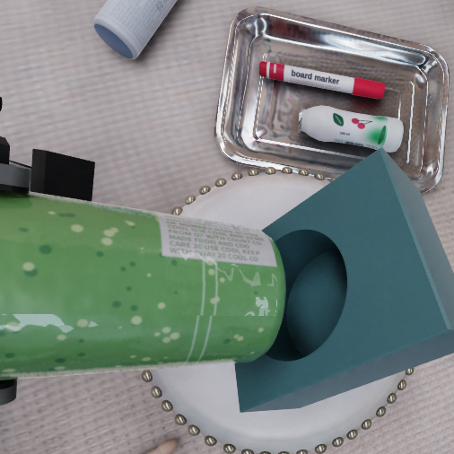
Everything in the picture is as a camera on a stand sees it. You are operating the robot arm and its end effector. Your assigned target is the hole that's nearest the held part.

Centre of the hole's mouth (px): (291, 293)
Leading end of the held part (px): (261, 295)
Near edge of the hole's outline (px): (343, 308)
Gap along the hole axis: 12.4 mm
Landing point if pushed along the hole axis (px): (281, 300)
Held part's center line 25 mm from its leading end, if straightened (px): (212, 281)
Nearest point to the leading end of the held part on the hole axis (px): (271, 286)
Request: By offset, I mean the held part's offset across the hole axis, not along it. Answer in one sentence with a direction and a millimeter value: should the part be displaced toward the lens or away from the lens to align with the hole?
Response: It should be displaced 4.3 mm toward the lens.
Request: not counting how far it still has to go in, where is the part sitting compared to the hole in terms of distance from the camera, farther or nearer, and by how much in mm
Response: farther, 4.3 mm
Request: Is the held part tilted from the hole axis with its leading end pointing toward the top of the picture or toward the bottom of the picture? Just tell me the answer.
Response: Up
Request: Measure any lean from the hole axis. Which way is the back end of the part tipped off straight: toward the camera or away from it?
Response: The back end is tipped away from the camera.
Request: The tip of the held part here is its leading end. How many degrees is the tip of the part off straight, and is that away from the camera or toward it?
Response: 17.1°, toward the camera
